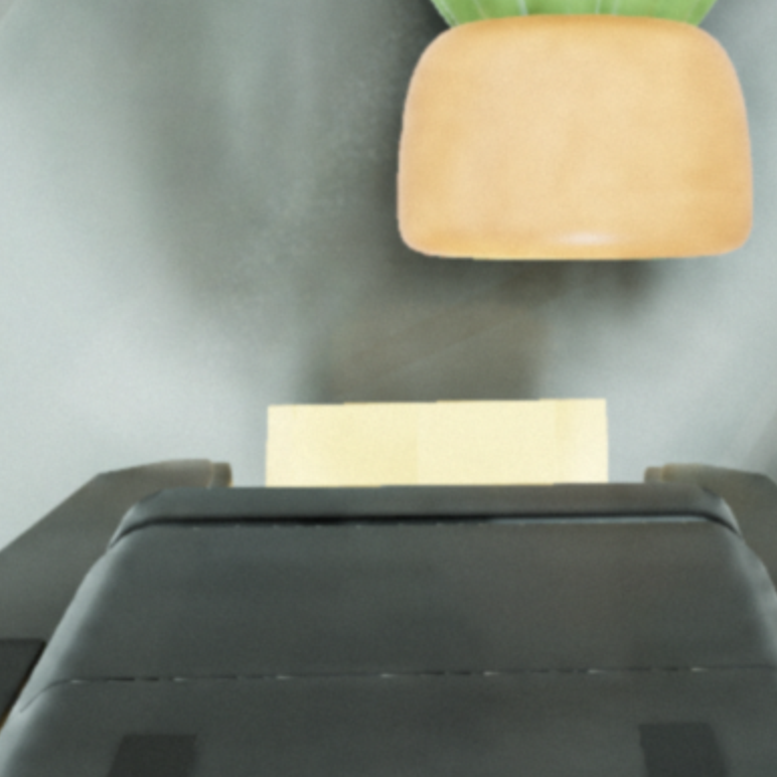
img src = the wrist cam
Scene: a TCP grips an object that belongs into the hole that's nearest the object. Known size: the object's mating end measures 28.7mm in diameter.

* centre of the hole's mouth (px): [574, 251]
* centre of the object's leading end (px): [436, 401]
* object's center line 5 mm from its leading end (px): [437, 458]
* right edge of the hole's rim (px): [722, 250]
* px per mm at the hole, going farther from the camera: 0.6
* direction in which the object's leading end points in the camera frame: [-0.03, -0.98, 0.22]
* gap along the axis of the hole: 13.0 mm
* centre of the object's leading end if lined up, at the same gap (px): [575, 379]
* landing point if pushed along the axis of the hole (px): [436, 258]
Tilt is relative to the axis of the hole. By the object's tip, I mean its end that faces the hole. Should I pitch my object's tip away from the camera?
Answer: No.
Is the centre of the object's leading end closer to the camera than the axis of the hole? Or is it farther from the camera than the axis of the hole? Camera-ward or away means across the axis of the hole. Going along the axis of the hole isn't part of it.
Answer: closer
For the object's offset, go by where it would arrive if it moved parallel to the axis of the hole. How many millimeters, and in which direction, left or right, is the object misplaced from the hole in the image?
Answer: 13.4 mm, left
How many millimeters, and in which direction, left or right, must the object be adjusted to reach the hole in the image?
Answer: 13.4 mm, right
